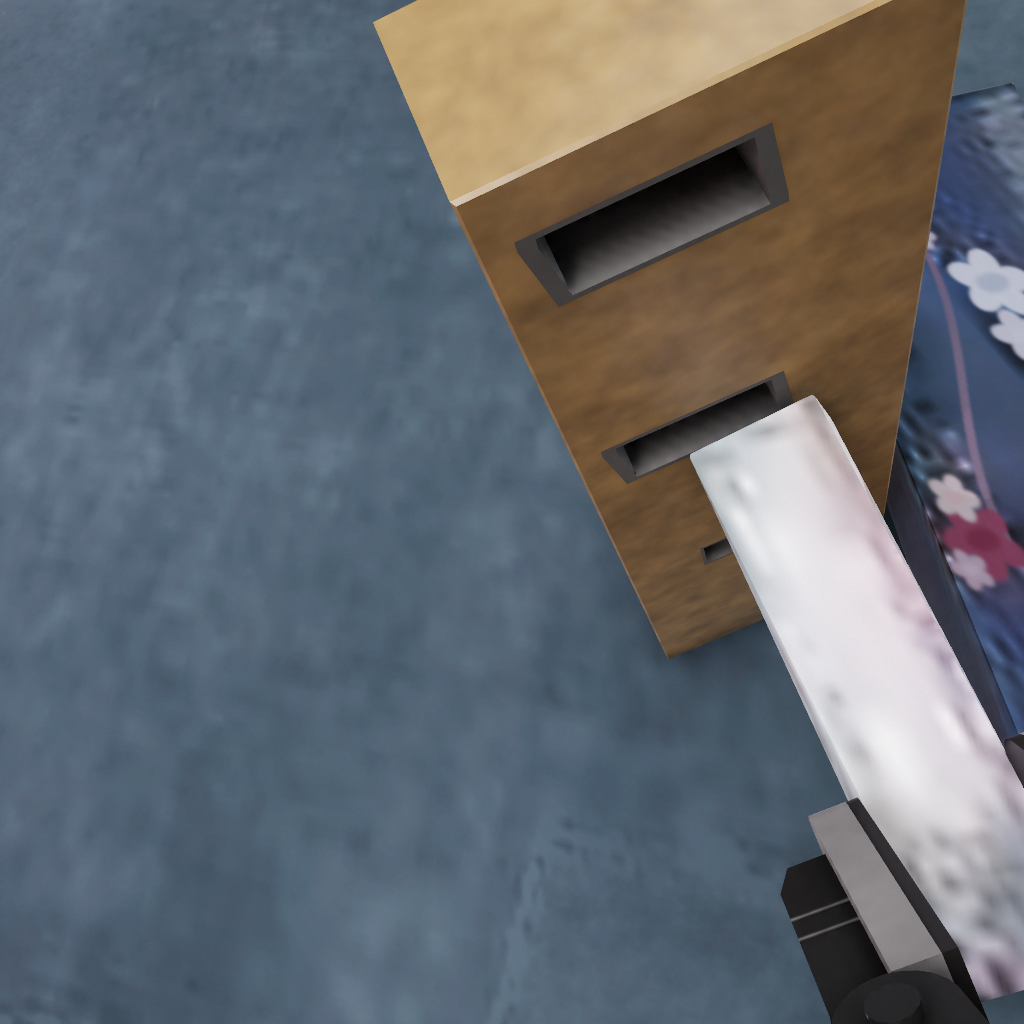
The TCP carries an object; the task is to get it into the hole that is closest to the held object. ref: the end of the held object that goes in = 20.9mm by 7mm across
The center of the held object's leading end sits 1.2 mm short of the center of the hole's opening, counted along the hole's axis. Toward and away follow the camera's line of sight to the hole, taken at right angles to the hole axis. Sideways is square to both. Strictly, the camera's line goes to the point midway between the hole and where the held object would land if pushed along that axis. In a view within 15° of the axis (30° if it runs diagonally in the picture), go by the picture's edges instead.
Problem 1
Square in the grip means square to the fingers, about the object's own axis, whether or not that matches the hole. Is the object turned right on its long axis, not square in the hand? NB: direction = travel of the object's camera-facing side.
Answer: No

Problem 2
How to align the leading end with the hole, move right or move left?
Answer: Left

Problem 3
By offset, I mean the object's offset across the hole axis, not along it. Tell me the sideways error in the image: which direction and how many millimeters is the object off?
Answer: Right, 7 mm

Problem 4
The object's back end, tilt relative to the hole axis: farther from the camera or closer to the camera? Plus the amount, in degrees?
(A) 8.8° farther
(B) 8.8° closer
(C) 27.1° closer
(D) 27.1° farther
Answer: A

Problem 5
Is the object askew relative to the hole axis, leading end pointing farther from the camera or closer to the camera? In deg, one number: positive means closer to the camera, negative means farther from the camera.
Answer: 8.8

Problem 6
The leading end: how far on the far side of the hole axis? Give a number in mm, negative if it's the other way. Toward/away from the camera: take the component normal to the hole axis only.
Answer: 5

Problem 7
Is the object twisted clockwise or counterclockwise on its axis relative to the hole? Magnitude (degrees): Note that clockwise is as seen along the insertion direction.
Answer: Counterclockwise, 7.4°
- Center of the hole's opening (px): [700, 430]
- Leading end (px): [754, 429]
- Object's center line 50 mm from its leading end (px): [911, 751]
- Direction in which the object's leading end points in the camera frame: [-0.35, -0.89, 0.31]
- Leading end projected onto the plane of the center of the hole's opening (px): [750, 422]
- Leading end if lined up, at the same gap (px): [704, 437]
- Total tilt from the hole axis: 9.0°
